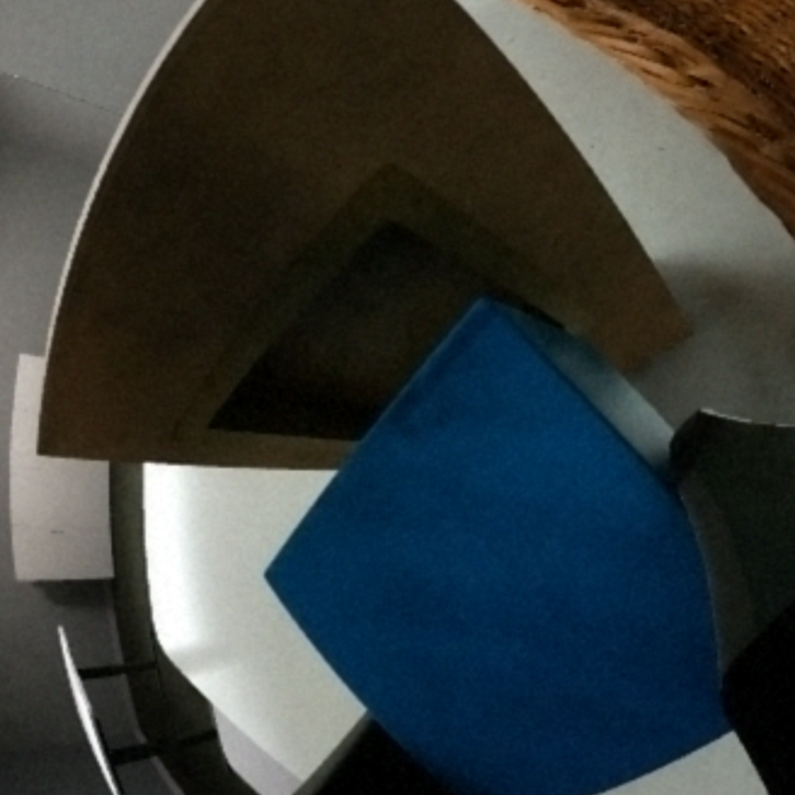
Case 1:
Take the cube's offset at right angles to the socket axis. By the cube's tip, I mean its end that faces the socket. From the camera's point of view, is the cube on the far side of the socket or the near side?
The near side

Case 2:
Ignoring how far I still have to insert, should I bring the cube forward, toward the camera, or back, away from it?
I should bring it back.

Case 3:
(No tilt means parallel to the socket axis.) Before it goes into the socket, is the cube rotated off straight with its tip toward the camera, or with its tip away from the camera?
It's rotated with its tip toward the camera.

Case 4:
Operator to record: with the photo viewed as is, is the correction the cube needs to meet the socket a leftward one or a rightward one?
Leftward

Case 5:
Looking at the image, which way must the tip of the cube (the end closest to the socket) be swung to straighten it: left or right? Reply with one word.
right
